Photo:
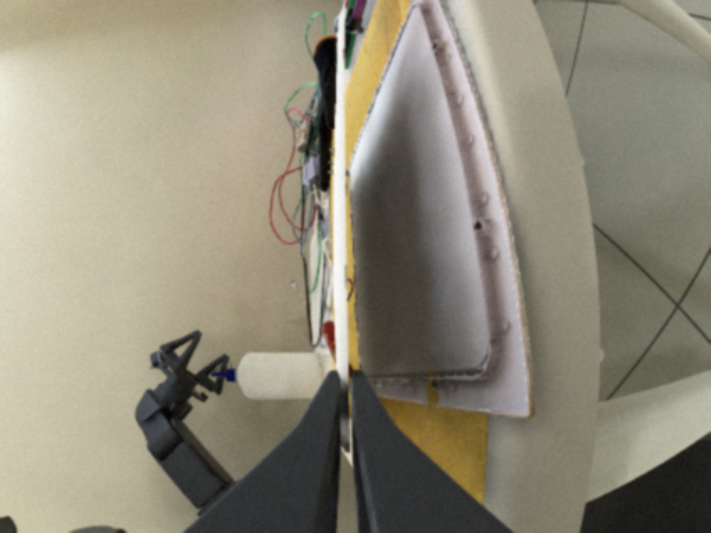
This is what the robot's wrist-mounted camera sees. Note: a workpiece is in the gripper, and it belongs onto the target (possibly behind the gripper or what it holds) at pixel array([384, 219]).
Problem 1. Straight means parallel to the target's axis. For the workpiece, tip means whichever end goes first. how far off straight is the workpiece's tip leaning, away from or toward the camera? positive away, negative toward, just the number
-10°

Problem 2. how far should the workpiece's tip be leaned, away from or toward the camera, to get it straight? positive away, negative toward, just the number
+10°

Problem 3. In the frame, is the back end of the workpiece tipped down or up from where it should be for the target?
down

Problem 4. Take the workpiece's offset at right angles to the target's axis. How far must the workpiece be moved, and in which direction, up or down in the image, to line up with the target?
19.0 mm up

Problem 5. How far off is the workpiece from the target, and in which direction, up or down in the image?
19.0 mm down

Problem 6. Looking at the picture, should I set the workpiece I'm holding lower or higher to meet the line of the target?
higher

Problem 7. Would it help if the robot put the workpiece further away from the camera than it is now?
Yes
